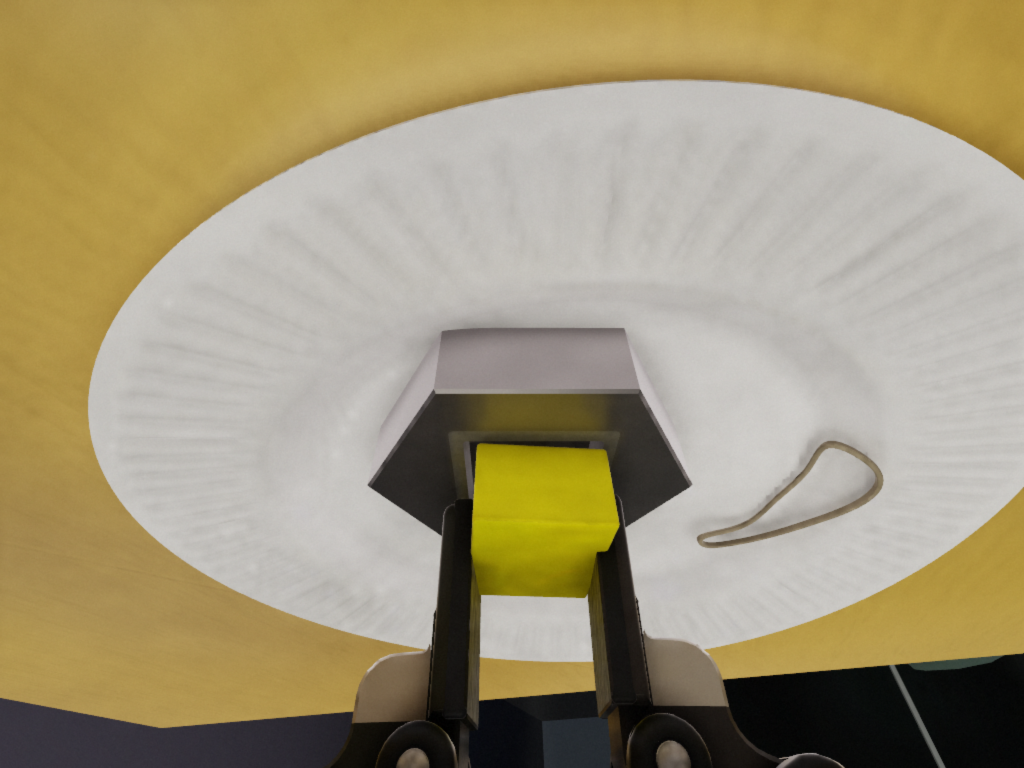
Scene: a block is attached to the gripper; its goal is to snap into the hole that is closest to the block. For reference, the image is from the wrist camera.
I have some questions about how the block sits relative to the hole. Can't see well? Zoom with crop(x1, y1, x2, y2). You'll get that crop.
crop(390, 310, 690, 610)
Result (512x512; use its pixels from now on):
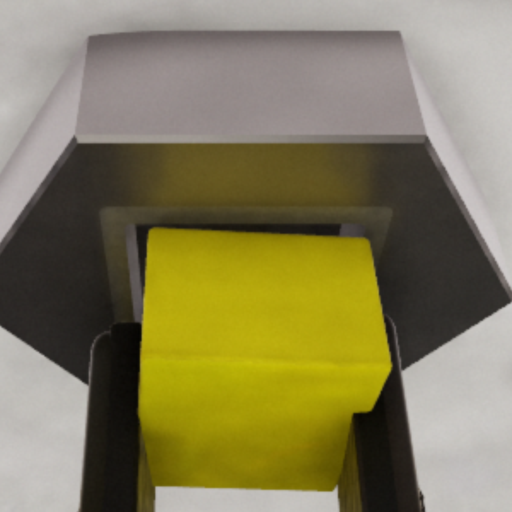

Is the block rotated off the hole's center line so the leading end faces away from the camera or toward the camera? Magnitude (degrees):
Away, 2°

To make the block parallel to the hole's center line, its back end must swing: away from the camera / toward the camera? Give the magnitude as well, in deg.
Away, 2°

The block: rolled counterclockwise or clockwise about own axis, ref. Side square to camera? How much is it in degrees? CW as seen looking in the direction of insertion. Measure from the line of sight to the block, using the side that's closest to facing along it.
Clockwise, 8°

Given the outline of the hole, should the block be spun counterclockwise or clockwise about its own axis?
Counterclockwise

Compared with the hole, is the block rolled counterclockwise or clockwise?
Clockwise

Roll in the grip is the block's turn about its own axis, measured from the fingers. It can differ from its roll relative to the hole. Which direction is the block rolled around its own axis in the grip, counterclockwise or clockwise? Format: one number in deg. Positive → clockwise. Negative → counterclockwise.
7

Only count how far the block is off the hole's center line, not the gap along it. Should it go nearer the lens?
No

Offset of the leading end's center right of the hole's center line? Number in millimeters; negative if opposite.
0.6
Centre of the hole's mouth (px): (240, 302)
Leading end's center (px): (244, 306)
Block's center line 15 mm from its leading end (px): (249, 415)
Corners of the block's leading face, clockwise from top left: (148, 224), (370, 235), (321, 372), (141, 365)
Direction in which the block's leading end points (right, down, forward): [0.00, -0.70, 0.71]
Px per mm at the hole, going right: 7.5
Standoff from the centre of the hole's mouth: 1.9 mm
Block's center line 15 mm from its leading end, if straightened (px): (249, 417)
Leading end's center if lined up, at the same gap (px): (240, 315)
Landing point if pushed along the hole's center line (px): (244, 293)
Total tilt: 2°
